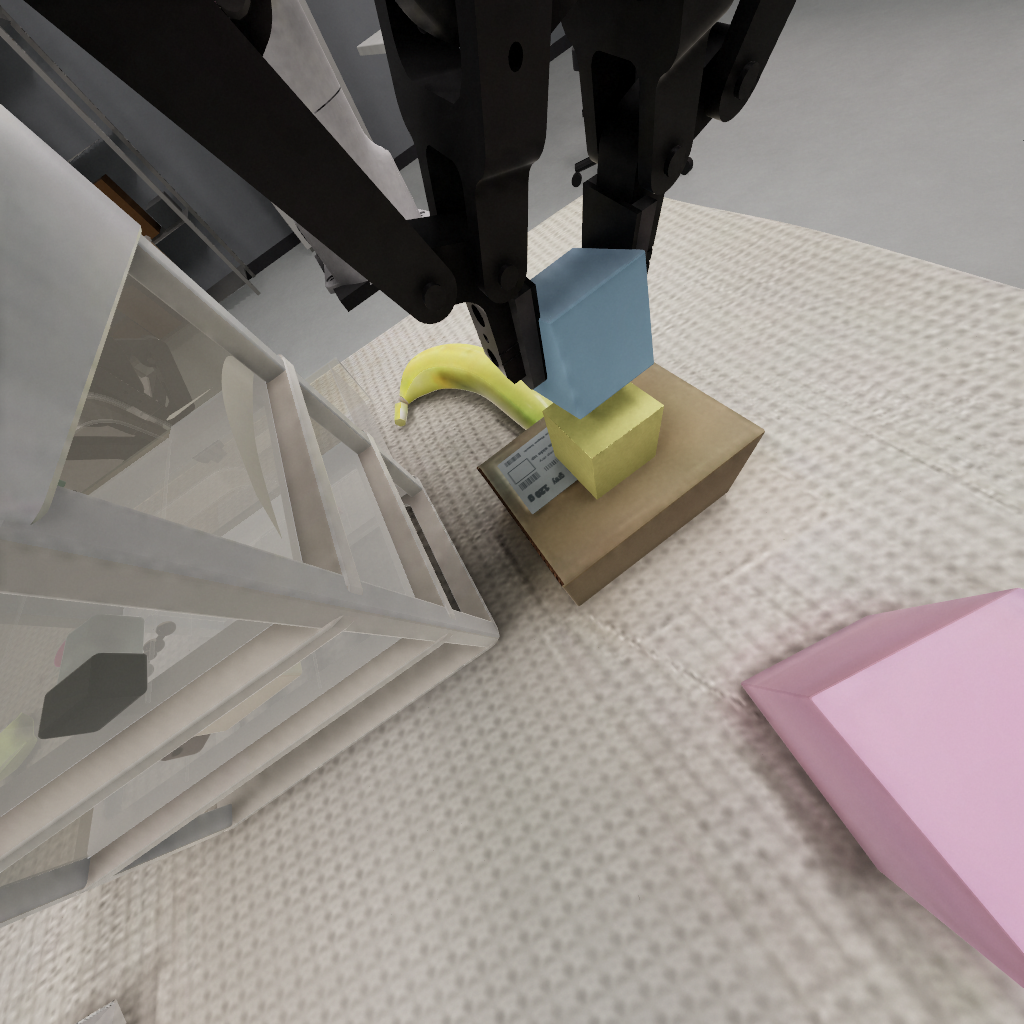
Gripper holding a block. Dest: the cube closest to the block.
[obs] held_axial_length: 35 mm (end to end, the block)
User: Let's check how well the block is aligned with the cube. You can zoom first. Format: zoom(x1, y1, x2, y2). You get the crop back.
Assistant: zoom(470, 190, 790, 510)
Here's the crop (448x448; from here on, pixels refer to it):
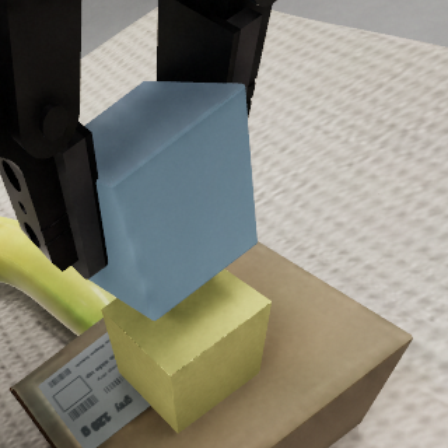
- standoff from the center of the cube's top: 12.5 mm
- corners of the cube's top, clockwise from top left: [99, 309], [188, 242], [273, 301], [170, 377]
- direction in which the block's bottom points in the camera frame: [0.40, 0.54, 0.74]
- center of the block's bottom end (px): [165, 263]
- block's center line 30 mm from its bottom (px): [136, 151]

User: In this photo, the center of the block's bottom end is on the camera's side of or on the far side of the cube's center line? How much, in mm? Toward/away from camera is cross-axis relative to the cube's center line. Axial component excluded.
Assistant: far side, 4.6 mm

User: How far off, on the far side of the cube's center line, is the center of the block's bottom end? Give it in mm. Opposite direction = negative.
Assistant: 4.6
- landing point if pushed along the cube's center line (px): [169, 295]
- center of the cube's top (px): [180, 305]

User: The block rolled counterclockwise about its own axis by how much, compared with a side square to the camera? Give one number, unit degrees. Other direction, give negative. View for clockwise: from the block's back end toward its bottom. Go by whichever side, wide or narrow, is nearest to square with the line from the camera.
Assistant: 30
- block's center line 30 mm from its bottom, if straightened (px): [153, 158]

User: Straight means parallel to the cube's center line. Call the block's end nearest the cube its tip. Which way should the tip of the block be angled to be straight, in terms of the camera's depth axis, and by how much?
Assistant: Away from the camera, 10°

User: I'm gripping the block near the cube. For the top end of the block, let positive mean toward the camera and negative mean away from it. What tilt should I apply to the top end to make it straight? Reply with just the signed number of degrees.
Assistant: 10
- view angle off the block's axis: 57°

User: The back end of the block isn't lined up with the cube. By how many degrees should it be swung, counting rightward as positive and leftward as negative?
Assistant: +7°

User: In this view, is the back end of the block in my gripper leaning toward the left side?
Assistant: Yes

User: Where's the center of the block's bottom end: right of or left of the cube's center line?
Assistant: left

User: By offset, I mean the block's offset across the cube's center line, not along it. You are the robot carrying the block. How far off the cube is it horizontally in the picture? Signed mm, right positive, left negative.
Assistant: -2.8 mm
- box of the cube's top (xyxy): [99, 242, 273, 377]
